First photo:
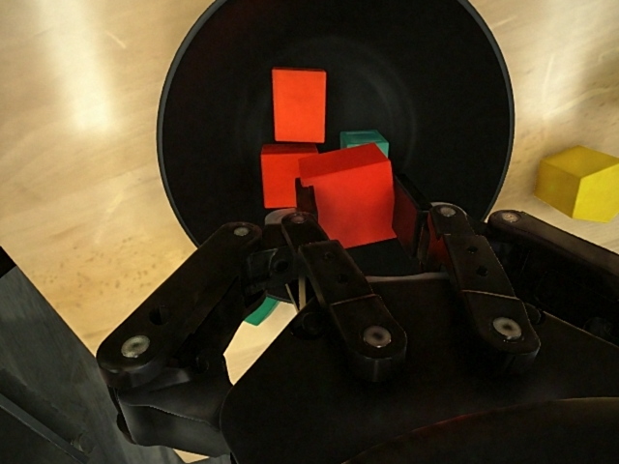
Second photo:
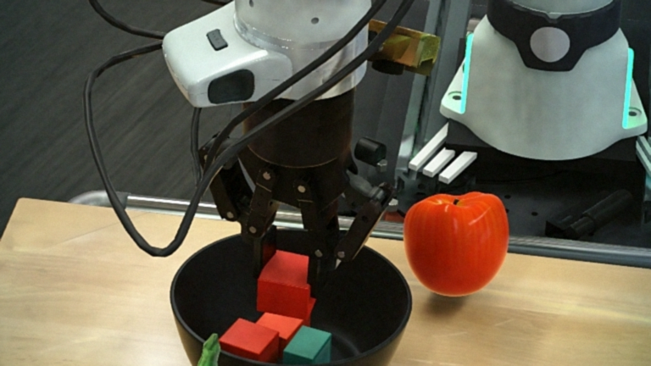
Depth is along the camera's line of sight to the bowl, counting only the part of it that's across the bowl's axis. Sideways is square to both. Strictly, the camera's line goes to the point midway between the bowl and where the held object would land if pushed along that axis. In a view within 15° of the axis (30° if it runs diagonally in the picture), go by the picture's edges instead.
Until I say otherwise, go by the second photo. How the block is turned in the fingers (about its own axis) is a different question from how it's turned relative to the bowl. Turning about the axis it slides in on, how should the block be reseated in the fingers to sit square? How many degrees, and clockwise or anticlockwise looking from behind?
12 degrees clockwise

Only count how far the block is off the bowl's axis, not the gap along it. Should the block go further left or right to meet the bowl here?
right

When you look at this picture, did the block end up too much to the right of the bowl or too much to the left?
left

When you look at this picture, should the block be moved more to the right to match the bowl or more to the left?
right

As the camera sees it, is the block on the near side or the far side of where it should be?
the near side

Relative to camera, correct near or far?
Far

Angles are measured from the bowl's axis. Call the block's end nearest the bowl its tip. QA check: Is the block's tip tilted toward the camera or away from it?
The tip is tilted 3° away from the camera.
